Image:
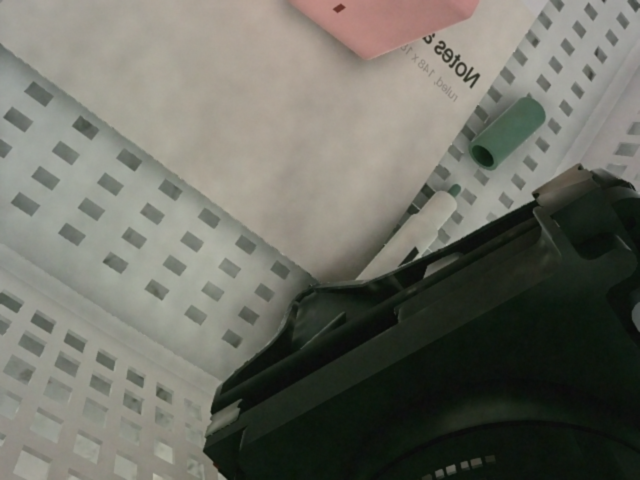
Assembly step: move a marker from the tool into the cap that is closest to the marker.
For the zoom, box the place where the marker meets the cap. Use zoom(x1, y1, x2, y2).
zoom(380, 120, 510, 250)
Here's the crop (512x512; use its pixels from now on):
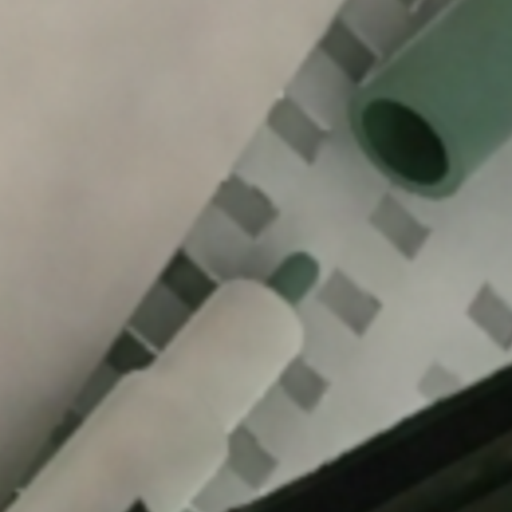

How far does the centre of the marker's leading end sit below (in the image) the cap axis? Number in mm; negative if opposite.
2

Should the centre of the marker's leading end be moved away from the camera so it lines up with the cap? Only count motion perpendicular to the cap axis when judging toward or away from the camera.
no

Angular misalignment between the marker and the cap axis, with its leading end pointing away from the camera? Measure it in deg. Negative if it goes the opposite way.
6

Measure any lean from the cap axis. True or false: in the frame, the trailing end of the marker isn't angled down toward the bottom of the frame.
False

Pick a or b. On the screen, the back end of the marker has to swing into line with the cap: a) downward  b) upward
b
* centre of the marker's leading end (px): x=308, y=260
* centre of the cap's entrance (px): x=405, y=142
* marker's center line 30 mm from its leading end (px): x=132, y=466
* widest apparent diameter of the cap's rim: 106 px
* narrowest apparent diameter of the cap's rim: 58 px
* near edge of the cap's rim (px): x=426, y=121
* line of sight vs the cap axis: 58°
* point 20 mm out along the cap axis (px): x=267, y=270
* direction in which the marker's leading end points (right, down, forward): [0.64, -0.68, 0.37]
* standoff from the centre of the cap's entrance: 12 mm
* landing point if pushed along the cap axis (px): x=387, y=186
